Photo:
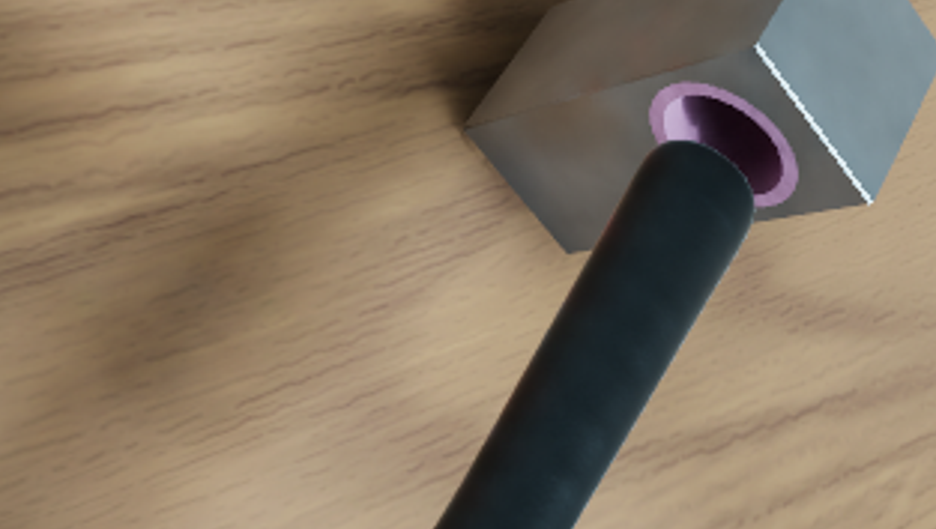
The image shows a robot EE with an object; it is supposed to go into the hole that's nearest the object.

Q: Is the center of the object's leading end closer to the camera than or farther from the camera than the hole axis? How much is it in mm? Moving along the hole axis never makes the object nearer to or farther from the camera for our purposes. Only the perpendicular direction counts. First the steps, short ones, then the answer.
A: Leading end at (708, 174), hole at (722, 146)
Gap along the axis ≈ 9.1 mm
Pushed straight in, it lands at (732, 134)
Its miss has a component of 15.3 px closer to the camera
Scale that way ≈ 4.14 px/mm
Offset = 15.3 / 4.14 = 3.7 mm
Answer: 3.7 mm closer
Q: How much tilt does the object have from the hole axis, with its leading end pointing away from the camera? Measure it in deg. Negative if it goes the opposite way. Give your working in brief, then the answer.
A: Leading end at (708, 174)
50 mm back along its center line: (559, 430)
If it were straight, that would be at (556, 432)
The difference has a component of 3.0 px closer to the camera
At about 3.44 px/mm, that's 3.0 / 3.44 = 0.9 mm
Its rear end leans asin(0.9 / 50) = 1° that way, so its leading end points farther from the camera
Answer: 1
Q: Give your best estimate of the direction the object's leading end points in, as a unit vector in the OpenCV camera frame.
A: [0.50, -0.67, 0.55]
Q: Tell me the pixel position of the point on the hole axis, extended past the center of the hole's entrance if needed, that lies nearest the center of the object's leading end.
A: (698, 186)
